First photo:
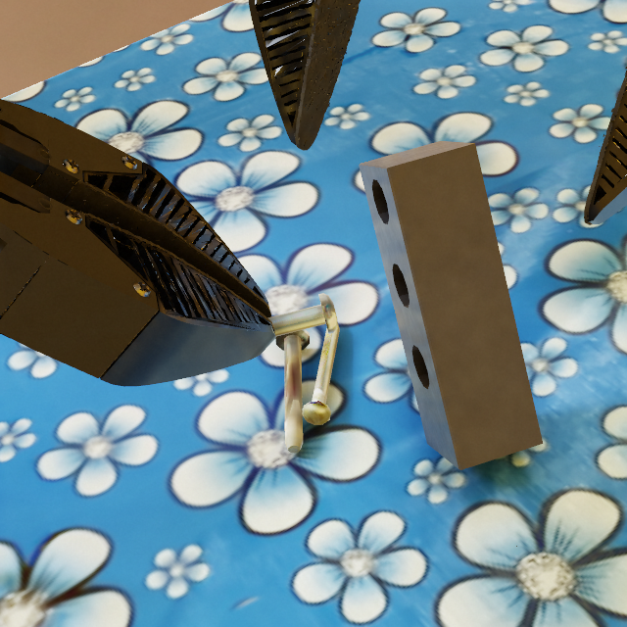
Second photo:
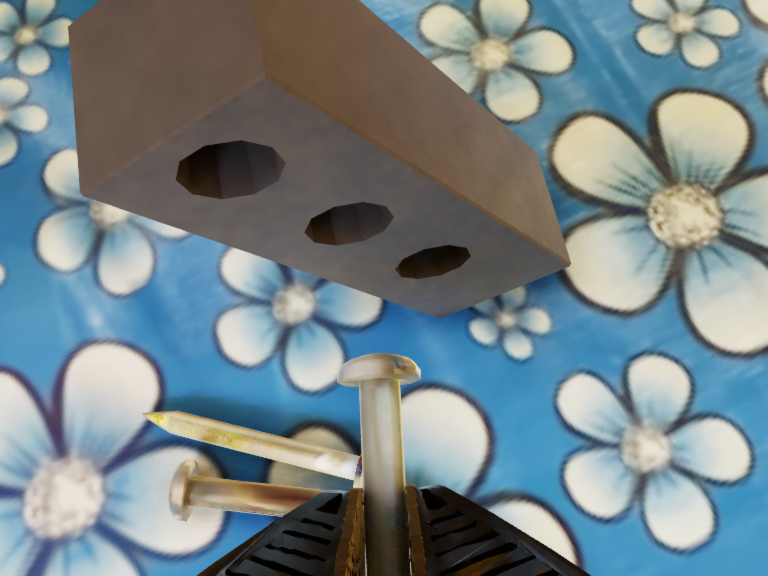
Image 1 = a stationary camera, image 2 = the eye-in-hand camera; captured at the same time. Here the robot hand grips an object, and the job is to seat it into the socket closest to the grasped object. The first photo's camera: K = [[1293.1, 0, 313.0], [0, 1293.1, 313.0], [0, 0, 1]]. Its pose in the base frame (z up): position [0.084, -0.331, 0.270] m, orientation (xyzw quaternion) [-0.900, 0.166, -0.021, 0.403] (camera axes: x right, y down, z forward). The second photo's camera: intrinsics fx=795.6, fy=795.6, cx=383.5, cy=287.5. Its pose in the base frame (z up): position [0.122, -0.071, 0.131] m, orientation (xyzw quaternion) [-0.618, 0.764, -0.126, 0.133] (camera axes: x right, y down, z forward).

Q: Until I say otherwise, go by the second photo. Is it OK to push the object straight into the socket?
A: Not yet. Swing the object's back end 8.9° right and 5.1° to the near side, pivoting on its leading end. Move the object 2.0 mm to the near side. Then guide it straight in.

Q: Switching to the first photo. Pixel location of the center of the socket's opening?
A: (400, 285)

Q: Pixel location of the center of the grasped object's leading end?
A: (335, 311)

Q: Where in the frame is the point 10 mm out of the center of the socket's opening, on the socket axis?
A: (367, 295)

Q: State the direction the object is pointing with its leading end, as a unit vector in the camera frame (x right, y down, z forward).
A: [0.97, -0.25, 0.00]

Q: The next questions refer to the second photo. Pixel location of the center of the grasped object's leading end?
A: (378, 356)

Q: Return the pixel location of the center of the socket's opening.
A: (349, 224)

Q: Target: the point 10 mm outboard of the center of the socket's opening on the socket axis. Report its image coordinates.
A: (362, 287)

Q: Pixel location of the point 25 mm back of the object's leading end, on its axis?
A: (387, 544)

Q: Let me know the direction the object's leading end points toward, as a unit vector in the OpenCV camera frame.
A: [-0.05, -0.96, 0.28]

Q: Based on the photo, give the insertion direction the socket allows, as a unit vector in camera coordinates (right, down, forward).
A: [-0.20, -0.91, 0.36]

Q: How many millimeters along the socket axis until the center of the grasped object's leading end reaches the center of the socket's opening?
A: 19.9 mm

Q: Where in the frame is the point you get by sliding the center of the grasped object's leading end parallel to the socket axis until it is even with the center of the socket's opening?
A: (351, 230)

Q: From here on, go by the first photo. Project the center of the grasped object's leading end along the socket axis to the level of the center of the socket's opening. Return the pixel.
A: (401, 291)

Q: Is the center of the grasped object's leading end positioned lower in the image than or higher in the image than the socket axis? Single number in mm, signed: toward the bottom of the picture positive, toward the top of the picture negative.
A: 1.6
